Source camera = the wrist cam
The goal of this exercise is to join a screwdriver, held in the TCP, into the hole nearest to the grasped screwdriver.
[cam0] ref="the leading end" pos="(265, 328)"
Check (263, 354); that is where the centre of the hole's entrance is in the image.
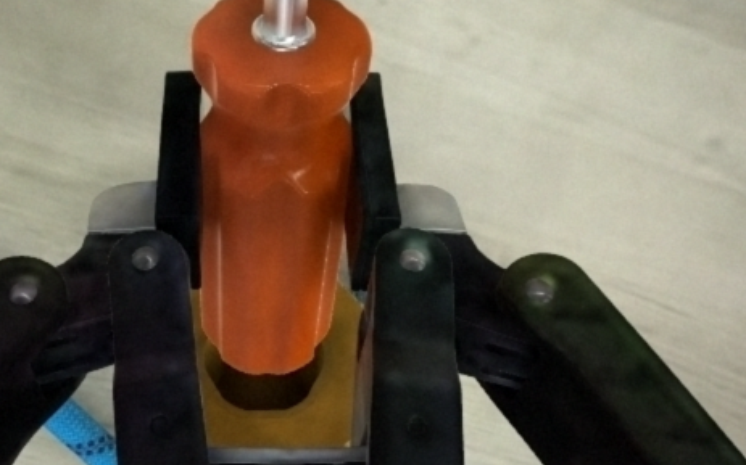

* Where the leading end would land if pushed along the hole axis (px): (263, 365)
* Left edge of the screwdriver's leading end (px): (208, 324)
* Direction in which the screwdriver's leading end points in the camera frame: [-0.02, 0.72, 0.70]
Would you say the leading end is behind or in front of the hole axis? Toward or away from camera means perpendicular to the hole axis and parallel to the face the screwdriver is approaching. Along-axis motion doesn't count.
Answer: In front
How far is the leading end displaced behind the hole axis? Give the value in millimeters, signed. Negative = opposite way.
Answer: -2.8
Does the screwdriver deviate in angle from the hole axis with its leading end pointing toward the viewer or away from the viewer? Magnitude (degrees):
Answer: 4° toward
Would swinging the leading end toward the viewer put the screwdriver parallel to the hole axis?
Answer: No
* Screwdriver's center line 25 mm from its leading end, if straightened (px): (269, 268)
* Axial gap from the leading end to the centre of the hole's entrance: 18.6 mm
